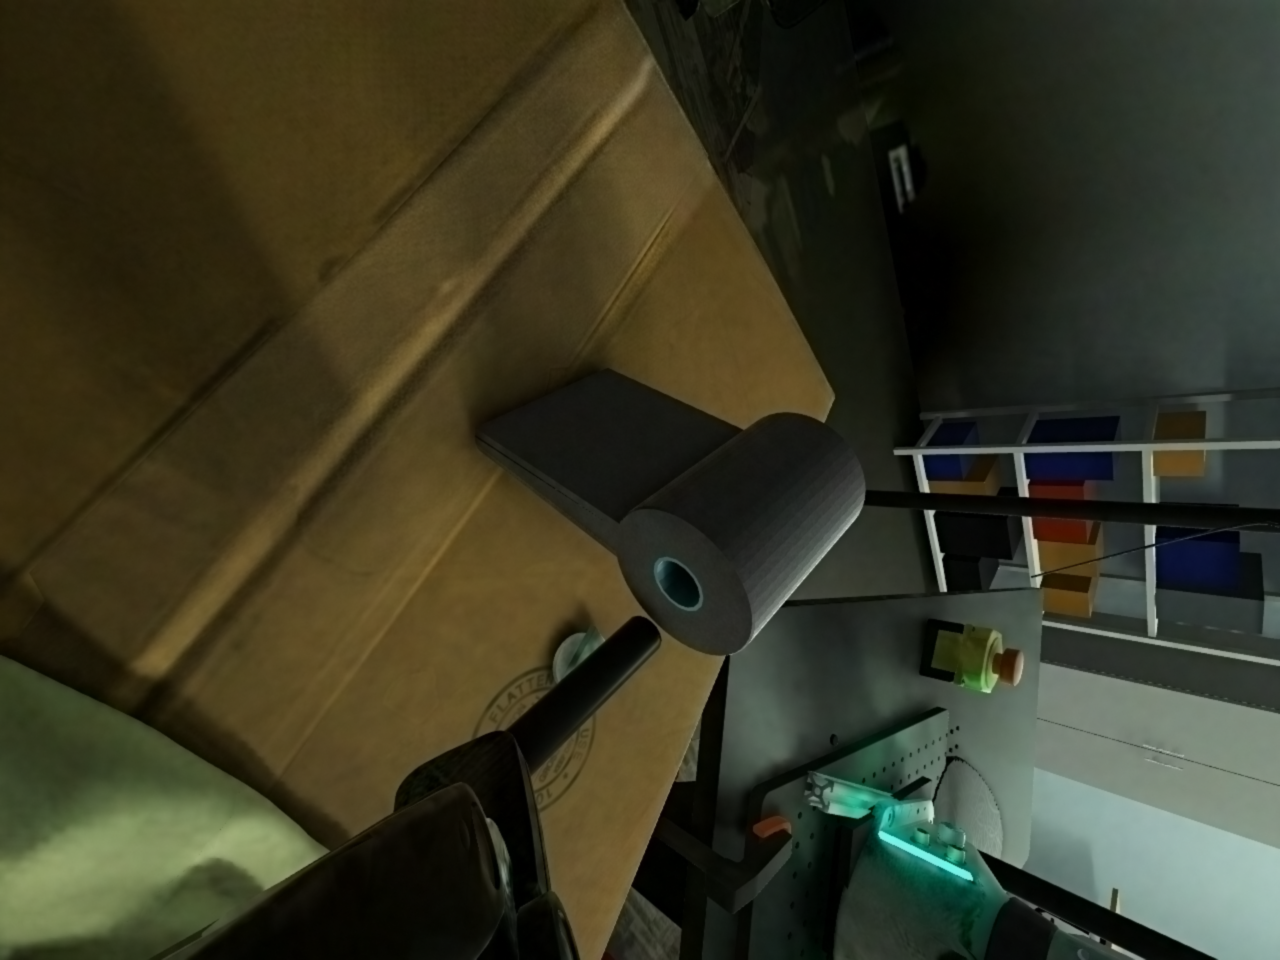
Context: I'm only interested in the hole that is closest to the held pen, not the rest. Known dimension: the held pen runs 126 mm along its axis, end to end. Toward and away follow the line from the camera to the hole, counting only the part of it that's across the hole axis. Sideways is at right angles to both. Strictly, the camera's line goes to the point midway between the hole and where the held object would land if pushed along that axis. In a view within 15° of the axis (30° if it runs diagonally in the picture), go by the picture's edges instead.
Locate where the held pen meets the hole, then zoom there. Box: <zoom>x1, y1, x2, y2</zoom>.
<zoom>510, 520, 730, 740</zoom>
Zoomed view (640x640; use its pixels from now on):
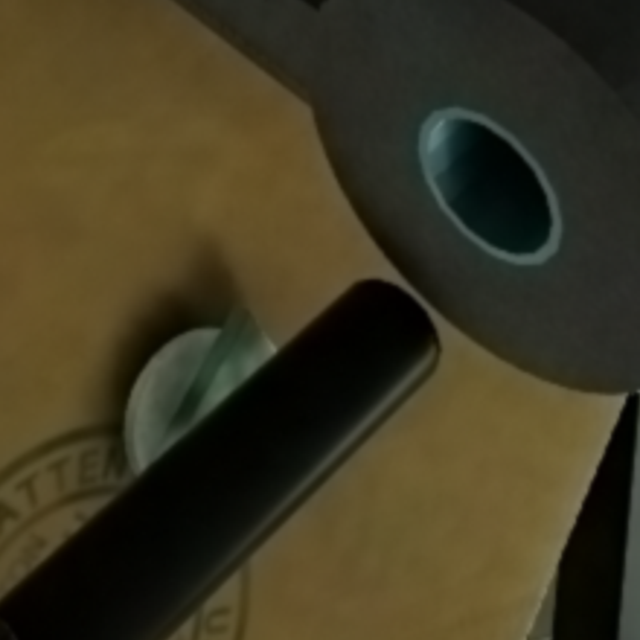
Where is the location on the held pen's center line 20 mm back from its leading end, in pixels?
(246, 468)
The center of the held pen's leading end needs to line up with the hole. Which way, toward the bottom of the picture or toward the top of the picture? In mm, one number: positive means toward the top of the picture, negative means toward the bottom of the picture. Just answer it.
3.2
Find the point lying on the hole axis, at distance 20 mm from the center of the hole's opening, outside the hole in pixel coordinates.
(313, 345)
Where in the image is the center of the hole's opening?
(487, 187)
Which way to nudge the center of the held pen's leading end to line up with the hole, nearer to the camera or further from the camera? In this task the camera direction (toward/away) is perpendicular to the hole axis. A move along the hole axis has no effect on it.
nearer
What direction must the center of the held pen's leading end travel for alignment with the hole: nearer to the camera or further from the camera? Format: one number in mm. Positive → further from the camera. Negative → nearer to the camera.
-22.5
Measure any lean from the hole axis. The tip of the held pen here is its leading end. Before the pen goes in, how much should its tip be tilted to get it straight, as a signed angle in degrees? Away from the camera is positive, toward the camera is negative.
-3°
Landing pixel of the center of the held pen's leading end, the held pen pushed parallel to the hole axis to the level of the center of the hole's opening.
(411, 311)
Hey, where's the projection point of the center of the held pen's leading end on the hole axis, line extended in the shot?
(479, 195)
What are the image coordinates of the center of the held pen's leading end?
(403, 319)
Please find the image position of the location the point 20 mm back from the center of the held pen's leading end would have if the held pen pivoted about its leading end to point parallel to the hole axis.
(242, 470)
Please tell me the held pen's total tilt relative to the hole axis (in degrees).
3
